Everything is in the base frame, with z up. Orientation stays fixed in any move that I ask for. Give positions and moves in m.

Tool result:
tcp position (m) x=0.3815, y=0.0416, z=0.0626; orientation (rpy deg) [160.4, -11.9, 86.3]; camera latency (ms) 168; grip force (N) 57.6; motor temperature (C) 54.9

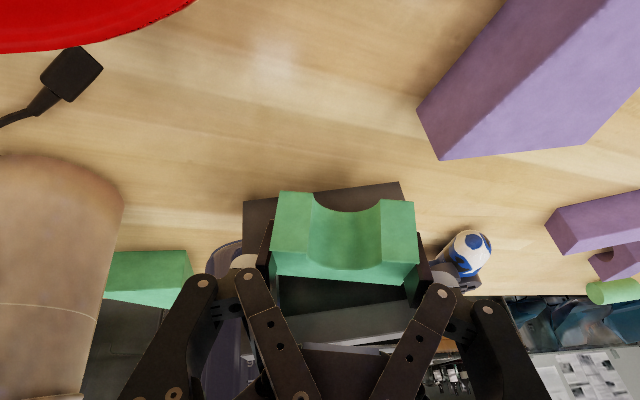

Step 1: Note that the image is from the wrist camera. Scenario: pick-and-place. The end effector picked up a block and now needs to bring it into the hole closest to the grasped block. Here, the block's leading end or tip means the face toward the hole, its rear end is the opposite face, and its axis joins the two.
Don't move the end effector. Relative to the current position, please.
x=0.0000, y=0.0000, z=0.0000
